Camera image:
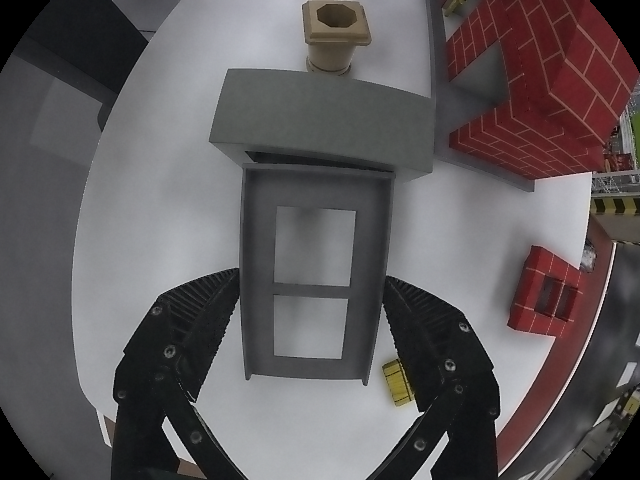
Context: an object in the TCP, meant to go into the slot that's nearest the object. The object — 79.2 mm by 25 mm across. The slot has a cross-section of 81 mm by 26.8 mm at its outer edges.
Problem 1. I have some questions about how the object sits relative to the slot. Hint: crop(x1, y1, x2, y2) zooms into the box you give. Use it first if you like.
crop(110, 90, 440, 420)
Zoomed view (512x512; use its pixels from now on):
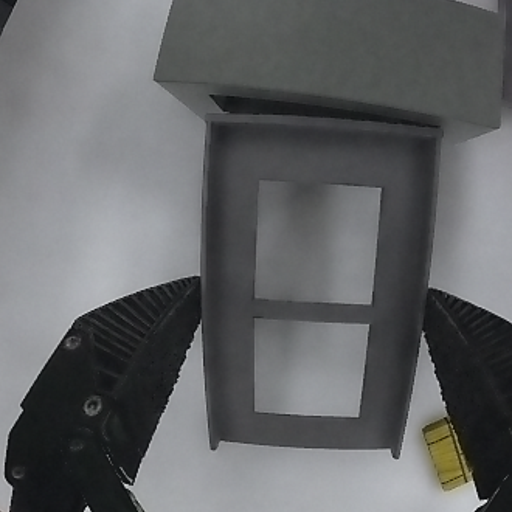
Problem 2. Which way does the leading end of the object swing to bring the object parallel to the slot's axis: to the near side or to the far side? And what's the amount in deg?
far side, 4 degrees
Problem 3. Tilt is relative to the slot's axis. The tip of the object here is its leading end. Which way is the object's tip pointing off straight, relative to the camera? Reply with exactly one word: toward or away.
toward
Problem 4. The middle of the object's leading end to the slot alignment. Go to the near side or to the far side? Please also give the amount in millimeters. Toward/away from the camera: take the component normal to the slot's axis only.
Unclear from this view: probably between 1.0 mm to the far side and 12.0 mm to the far side. A closer look or another angle would help.
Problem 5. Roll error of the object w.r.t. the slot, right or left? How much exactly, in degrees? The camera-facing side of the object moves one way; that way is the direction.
left, 1 degree
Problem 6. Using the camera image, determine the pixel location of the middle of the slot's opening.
(323, 115)
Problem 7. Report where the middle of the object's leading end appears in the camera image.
(324, 122)
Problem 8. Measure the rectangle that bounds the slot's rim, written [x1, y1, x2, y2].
[207, 94, 441, 138]
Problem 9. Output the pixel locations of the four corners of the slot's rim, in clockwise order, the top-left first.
(207, 94), (441, 126), (419, 138), (223, 112)
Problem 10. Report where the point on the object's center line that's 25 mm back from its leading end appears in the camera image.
(319, 192)
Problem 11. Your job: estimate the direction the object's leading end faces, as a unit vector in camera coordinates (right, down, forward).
[0.06, -0.99, -0.14]
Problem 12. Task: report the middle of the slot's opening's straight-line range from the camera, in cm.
14.4 cm
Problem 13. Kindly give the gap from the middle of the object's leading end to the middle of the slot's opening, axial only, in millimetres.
3.8 mm
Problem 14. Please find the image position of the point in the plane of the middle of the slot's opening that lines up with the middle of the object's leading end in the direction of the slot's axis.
(325, 112)
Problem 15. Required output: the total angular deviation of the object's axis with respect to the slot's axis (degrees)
5 degrees
